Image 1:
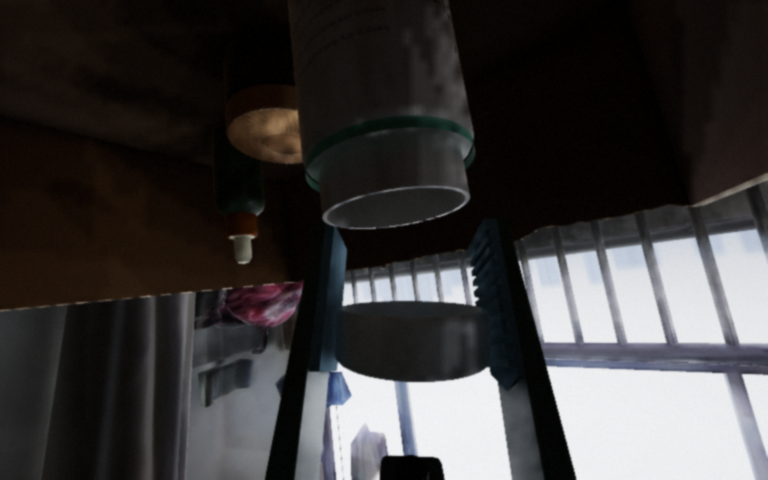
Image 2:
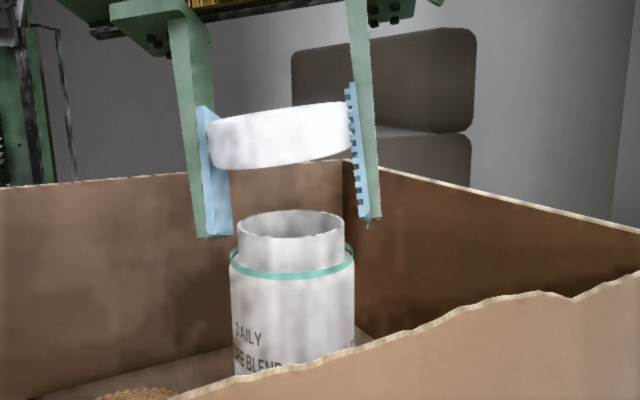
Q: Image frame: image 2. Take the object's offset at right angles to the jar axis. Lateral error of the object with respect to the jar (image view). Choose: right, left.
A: Left
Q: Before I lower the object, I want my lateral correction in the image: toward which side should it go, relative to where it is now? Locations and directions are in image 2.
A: The right.
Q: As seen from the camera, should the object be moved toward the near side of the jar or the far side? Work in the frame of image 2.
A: far
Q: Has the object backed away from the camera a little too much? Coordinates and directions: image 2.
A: No
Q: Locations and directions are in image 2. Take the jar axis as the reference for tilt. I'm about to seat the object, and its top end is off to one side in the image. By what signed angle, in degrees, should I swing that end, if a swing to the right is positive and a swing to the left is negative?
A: 7.4°
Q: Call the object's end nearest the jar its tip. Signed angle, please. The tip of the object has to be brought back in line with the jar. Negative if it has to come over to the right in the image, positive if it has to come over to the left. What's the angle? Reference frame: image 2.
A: 7.4°
